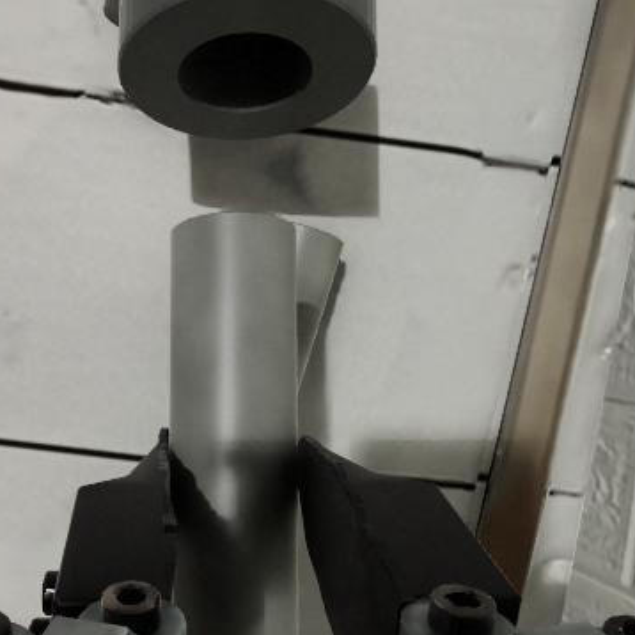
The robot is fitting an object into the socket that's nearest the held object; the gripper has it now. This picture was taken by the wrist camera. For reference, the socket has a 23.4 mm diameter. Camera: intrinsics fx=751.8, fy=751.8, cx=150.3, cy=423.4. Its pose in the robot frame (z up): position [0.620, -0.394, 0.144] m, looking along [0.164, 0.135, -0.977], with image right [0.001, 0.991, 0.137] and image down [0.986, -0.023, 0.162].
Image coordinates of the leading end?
(232, 232)
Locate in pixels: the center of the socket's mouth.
(244, 76)
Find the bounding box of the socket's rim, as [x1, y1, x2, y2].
[177, 32, 312, 112]
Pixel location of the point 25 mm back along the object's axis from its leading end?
(232, 375)
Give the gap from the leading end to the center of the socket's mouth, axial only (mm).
27.8 mm
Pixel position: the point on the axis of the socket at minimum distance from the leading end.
(242, 227)
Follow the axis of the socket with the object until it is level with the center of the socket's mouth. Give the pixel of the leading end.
(234, 83)
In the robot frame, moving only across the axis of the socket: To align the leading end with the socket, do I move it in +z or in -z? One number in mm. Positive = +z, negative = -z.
+2.3
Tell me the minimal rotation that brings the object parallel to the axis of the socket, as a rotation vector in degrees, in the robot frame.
[0, -4, -2]
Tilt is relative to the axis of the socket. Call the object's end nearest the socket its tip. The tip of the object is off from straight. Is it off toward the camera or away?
toward
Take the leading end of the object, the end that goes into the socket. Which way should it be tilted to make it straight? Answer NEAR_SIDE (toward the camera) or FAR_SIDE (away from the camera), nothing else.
FAR_SIDE
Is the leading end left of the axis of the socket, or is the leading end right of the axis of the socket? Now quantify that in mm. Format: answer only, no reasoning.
left, 1.7 mm
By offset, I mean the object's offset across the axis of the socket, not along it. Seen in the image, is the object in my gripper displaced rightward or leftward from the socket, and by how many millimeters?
Leftward, 1.7 mm
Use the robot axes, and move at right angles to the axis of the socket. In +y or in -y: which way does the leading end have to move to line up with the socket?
+y
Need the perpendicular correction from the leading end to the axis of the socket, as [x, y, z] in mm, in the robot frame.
[-0.6, 1.2, 2.3]
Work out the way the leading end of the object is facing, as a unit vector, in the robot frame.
[-0.97, 0.04, -0.23]
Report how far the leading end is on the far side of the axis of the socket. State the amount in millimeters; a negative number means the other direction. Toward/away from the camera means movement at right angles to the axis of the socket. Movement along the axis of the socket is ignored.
+2.0
